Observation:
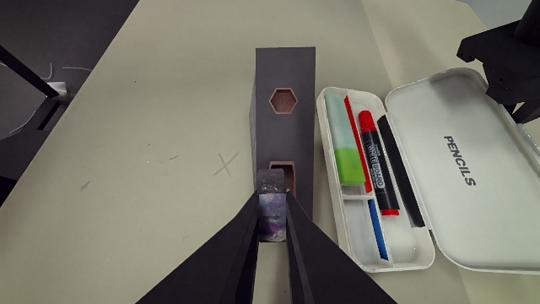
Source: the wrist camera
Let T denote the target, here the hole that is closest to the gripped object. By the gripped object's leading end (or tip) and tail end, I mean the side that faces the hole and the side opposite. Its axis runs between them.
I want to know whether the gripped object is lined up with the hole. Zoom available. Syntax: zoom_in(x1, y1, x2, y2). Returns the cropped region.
zoom_in(210, 140, 320, 250)
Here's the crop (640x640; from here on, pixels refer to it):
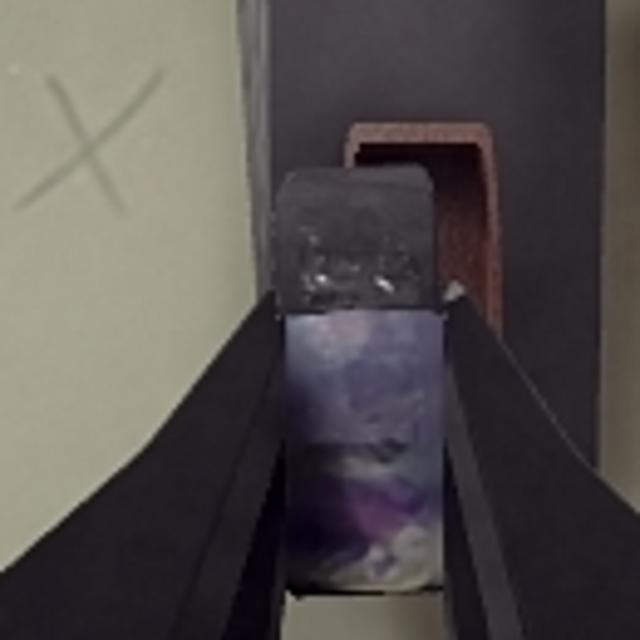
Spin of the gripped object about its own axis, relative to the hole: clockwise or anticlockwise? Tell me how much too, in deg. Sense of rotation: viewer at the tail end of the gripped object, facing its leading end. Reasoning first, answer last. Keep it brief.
Across its leading end, its midline runs from x=286, y=347 to x=451, y=346
Matched to the hole, that would run from x=286, y=345 to x=451, y=347
So it's rolled about 1° anticlockwise
Answer: anticlockwise, 1 deg
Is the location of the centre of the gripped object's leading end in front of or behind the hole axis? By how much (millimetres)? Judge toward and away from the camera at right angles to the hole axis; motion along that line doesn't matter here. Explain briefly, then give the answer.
Leading end at x=368, y=346, hole at x=424, y=303
Gap along the axis ≈ 18.9 mm
Pushed straight in, it lands at x=371, y=297
Its miss has a component of 7.1 px toward the viewer
Scale that way ≈ 7.67 px/mm
Offset = 7.1 / 7.67 = 0.9 mm
Answer: in front, 0.9 mm
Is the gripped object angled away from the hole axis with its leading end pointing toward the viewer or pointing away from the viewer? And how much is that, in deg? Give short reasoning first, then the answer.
If it were straight, the gripped object would be seen about 19° from end-on
It's seen about 19° from end-on
Its tail end leans 19 - 19 = 0°
Answer: 0 deg
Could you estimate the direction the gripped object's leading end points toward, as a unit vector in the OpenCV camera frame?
[0.04, -0.07, 1.00]
